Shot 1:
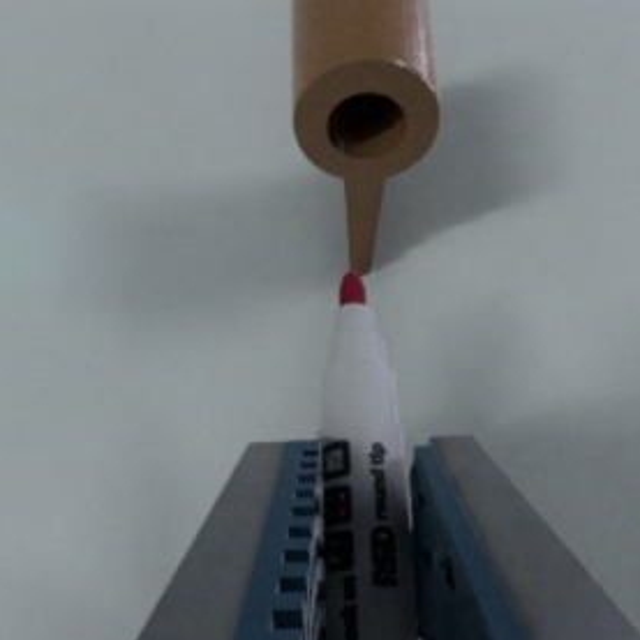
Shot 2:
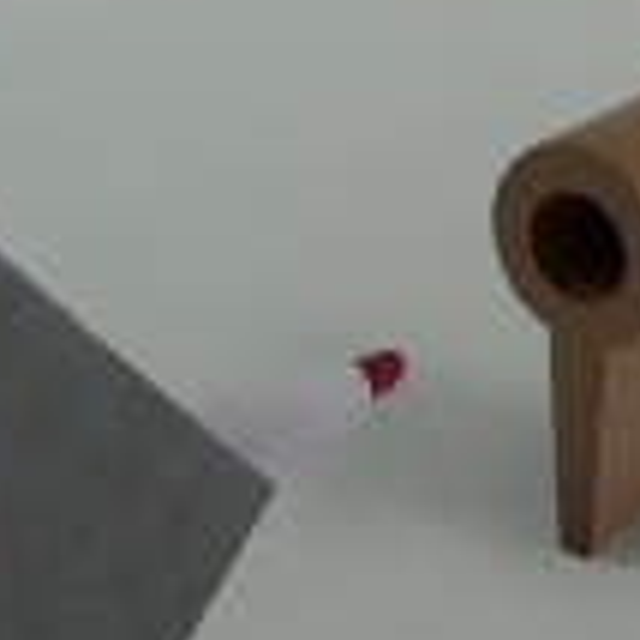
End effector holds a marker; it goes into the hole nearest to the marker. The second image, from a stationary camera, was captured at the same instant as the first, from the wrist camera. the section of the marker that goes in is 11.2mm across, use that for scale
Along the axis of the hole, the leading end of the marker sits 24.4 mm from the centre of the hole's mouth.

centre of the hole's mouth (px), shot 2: [577, 249]
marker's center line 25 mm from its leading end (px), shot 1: [358, 422]
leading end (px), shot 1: [351, 272]
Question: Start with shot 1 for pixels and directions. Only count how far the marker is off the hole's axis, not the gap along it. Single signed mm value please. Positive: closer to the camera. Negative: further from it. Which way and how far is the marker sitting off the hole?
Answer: -2.9
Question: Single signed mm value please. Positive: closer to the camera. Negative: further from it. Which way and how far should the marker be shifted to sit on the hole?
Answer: 2.9
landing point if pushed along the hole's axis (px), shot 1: [345, 143]
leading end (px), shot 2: [402, 359]
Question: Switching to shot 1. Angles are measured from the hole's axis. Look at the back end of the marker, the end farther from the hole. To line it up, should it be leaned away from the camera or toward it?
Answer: Away
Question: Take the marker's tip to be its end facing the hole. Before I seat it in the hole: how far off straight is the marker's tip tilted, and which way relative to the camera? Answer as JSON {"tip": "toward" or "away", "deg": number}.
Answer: {"tip": "away", "deg": 3}
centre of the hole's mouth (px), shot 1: [366, 128]
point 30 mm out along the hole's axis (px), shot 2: [387, 367]
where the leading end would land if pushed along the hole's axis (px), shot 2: [551, 265]
